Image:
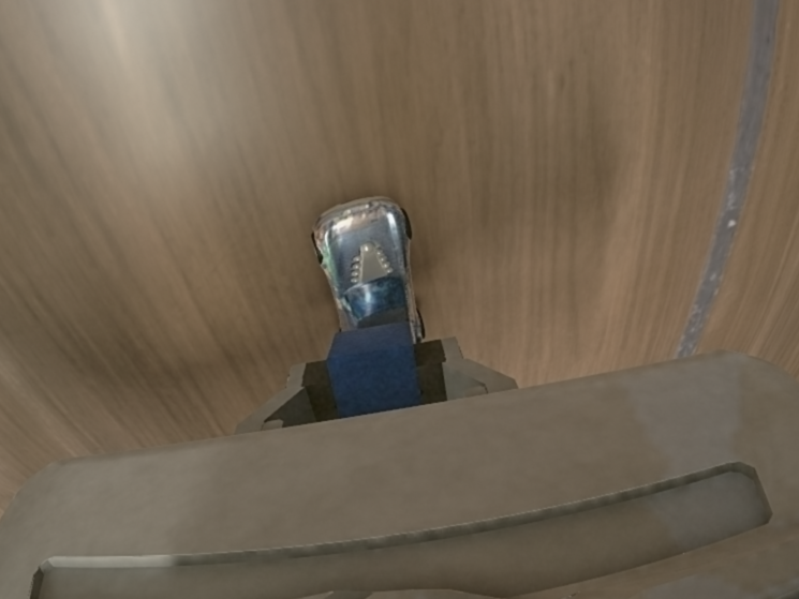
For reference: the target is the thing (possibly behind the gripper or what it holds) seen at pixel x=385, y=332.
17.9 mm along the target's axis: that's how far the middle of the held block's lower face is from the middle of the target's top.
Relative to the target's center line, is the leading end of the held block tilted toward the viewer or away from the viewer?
Away

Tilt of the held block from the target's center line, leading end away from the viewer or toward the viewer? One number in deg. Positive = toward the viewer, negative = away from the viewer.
-27

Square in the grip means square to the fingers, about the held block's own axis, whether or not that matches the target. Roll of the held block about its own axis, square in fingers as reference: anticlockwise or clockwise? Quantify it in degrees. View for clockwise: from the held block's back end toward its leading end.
Clockwise, 1°

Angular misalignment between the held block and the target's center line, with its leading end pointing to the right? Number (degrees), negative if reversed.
7

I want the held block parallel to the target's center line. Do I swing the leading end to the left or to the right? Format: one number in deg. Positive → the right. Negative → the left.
-7

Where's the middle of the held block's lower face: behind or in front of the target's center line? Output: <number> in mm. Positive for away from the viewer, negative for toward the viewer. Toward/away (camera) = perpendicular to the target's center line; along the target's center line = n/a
-5.6

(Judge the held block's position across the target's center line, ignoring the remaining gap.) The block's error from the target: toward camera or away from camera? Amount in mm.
Toward camera, 5.6 mm.

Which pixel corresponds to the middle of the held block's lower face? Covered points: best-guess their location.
(378, 361)

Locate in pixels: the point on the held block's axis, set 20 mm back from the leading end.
(376, 385)

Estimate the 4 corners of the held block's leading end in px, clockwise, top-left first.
(334, 332), (409, 320), (420, 389), (348, 400)

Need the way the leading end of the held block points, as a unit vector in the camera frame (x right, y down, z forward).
[0.01, -0.37, 0.93]

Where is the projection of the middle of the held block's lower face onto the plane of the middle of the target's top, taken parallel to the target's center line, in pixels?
(365, 327)

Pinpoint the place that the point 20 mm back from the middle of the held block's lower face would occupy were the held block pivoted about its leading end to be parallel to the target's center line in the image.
(394, 405)

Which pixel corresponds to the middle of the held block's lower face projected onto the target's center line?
(399, 365)

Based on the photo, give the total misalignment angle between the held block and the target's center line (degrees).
28°
